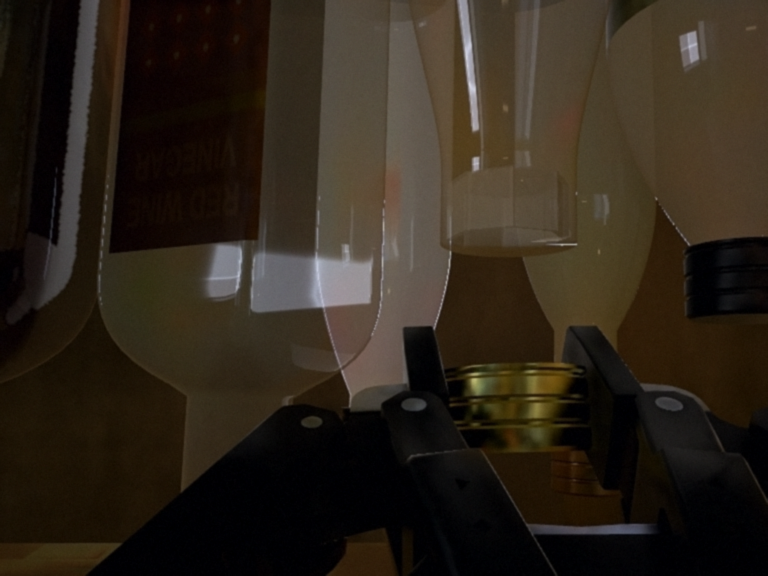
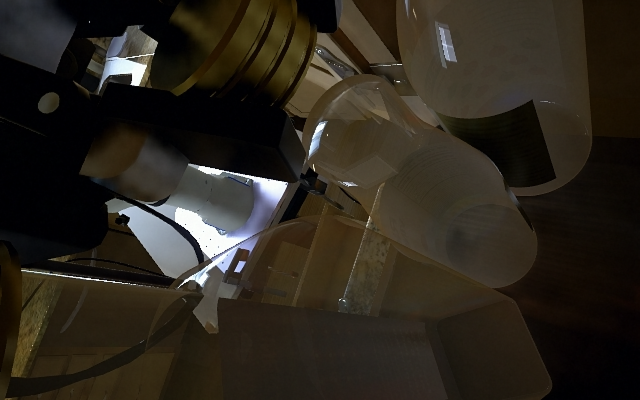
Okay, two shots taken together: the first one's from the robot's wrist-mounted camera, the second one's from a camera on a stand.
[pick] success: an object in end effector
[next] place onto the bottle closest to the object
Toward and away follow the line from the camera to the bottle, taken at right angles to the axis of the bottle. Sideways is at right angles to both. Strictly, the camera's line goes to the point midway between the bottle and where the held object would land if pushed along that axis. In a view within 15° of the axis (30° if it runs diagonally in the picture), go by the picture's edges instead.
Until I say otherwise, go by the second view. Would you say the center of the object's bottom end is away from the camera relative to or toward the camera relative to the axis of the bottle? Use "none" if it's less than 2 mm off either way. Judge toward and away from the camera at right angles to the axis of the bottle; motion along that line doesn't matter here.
away
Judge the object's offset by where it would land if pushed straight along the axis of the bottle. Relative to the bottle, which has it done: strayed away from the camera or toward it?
away
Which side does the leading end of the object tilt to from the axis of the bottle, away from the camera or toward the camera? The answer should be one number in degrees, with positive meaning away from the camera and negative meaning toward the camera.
-5
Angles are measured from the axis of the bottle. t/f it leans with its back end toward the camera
false
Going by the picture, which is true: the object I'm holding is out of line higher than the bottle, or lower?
lower
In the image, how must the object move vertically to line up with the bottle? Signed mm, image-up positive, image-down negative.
+3.3 mm
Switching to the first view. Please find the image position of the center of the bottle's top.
(507, 244)
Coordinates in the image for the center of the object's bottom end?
(507, 370)
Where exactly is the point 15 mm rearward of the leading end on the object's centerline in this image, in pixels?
(511, 438)
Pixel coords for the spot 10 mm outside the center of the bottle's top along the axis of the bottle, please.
(507, 286)
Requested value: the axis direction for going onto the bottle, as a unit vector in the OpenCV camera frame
[0.03, -0.99, 0.14]
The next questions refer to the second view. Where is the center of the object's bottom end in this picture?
(260, 72)
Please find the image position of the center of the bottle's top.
(346, 124)
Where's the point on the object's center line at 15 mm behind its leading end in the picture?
(206, 29)
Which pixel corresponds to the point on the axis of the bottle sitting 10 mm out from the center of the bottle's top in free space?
(326, 108)
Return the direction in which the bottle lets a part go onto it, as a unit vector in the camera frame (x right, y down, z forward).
[0.58, 0.29, 0.76]
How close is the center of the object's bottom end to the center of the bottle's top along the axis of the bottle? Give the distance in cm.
3.01 cm
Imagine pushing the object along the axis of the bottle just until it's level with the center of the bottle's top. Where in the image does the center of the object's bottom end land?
(332, 128)
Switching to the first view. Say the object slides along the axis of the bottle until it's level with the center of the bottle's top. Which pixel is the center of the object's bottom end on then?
(508, 240)
